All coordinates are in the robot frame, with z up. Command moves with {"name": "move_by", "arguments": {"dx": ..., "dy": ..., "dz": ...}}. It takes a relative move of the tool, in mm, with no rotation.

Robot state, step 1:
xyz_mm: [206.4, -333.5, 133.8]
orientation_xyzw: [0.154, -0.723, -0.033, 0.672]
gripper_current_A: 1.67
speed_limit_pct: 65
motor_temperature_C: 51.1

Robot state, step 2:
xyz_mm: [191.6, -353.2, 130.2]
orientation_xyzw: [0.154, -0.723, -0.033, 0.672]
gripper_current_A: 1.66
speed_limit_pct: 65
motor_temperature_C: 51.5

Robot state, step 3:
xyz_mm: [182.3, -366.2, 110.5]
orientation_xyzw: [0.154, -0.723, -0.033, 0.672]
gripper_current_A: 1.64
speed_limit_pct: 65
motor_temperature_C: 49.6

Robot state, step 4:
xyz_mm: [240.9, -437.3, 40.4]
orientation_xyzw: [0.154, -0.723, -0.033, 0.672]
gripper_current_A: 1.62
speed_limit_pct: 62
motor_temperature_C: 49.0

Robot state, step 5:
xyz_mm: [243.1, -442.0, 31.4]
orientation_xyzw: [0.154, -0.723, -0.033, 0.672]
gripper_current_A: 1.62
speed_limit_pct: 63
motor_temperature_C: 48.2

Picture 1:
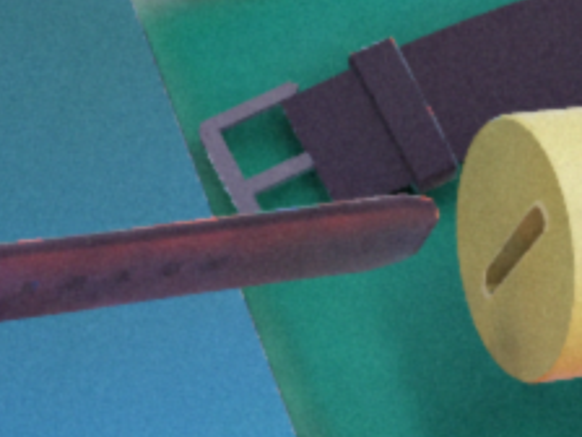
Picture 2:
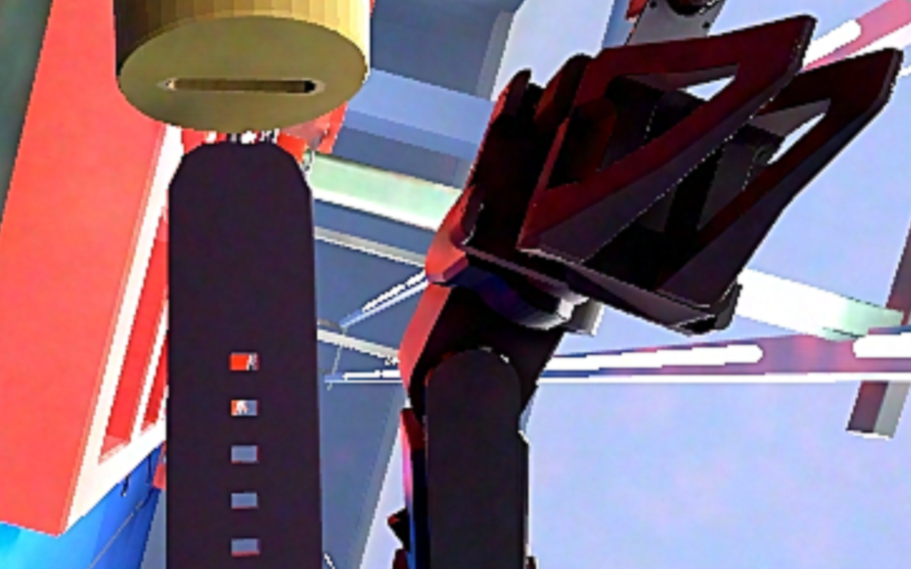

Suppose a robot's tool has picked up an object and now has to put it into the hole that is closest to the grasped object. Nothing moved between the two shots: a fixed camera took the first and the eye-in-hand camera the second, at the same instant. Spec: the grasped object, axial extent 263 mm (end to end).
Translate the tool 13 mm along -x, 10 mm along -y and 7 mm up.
{"name": "move_by", "arguments": {"dx": -13.0, "dy": -10.0, "dz": 7.0}}

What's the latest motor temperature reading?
48.2 C

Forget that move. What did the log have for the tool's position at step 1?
[206.4, -333.5, 133.8]
